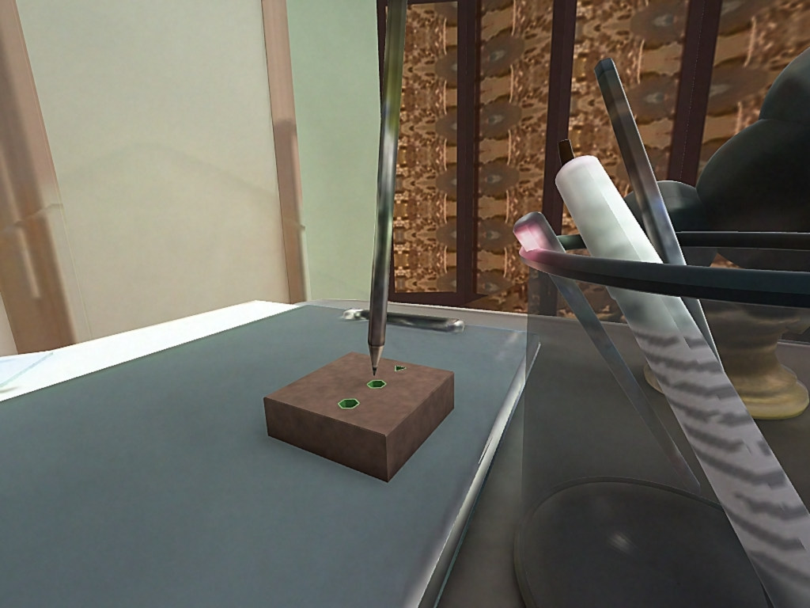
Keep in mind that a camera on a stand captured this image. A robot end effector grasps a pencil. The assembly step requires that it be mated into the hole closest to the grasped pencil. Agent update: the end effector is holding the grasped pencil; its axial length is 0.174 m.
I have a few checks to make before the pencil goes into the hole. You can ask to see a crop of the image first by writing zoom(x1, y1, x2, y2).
zoom(330, 300, 440, 410)
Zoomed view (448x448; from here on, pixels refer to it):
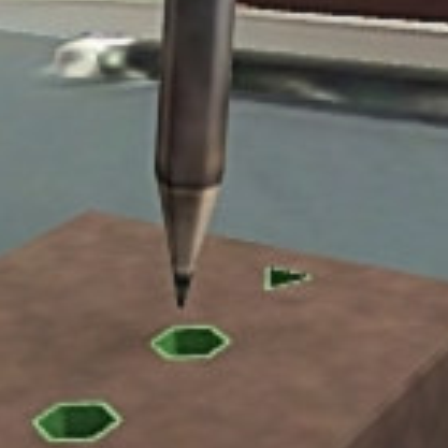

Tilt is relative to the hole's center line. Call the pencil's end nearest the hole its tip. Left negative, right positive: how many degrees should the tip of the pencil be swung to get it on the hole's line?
6°

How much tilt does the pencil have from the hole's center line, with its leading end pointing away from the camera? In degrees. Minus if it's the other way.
-5

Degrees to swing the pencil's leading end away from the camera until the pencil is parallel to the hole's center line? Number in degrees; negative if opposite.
5

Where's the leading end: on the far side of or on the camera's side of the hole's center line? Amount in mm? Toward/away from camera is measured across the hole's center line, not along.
2.4 mm to the camera's side

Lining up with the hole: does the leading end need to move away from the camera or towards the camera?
Away

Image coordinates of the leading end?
(180, 307)

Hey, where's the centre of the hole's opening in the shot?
(190, 342)

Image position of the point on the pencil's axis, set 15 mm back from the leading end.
(189, 170)

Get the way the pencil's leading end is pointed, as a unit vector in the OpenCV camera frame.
[-0.07, 0.99, 0.14]

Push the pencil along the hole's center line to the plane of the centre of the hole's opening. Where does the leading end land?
(182, 352)

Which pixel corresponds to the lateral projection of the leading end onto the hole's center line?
(187, 297)
